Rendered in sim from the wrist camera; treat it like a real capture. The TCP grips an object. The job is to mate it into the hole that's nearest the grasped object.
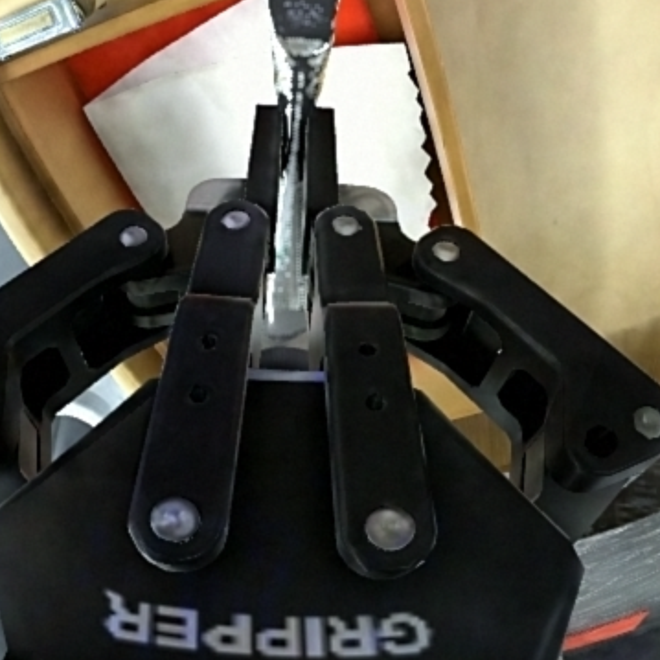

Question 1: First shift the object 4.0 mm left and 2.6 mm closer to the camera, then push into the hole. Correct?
Not yet. That move goes the wrong way. Tilt the object's back end 5 degrees farther from the camera, pivoting on its leading end. Shift the object 4.0 mm right and 2.6 mm closer to the camera. Then slide it straight in.
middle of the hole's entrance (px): (289,363)
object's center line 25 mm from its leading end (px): (283,294)
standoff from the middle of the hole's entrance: 12.2 mm
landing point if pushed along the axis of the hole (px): (278,357)
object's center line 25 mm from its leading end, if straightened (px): (283,289)
